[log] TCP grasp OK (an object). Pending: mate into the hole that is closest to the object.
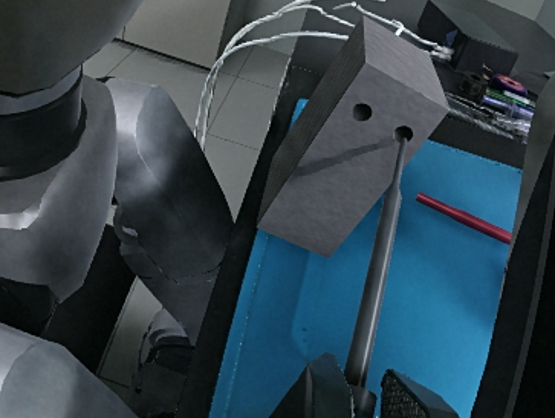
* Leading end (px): [404, 140]
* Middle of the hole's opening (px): [403, 134]
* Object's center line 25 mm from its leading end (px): [395, 181]
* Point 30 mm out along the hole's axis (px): [411, 180]
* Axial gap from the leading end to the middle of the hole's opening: 4.0 mm
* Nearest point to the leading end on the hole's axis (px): [404, 139]
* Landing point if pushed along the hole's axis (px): [403, 134]

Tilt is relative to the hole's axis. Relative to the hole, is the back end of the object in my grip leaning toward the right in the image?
No

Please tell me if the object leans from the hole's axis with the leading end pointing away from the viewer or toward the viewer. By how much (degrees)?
1° toward

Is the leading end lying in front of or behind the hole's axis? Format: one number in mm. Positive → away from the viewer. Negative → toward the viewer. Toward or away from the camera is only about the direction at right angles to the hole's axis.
0.1
